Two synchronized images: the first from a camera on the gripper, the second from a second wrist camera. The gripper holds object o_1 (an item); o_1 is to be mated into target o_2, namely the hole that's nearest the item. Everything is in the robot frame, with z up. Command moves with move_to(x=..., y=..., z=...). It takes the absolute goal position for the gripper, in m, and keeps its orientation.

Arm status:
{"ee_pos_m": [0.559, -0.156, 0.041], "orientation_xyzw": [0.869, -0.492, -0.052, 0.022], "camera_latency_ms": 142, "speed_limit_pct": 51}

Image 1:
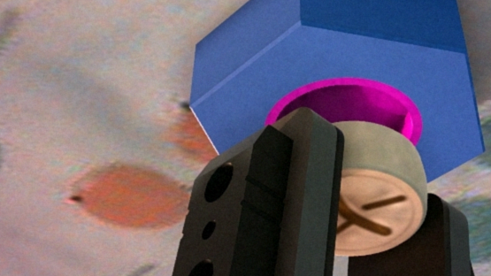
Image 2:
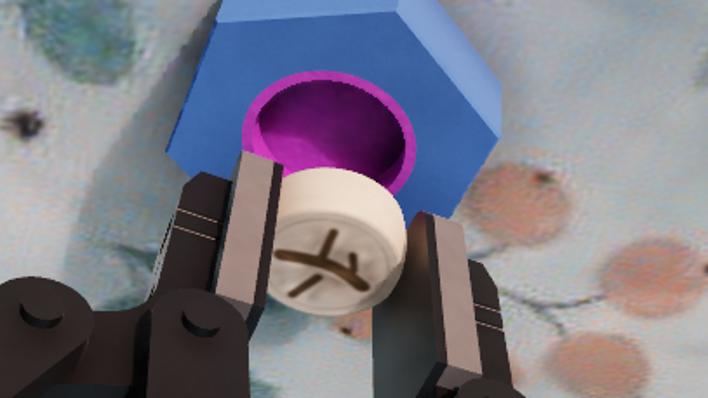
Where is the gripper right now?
[0.559, -0.156, 0.041]

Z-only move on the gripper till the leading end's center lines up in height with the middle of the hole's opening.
move_to(x=0.559, y=-0.156, z=0.028)
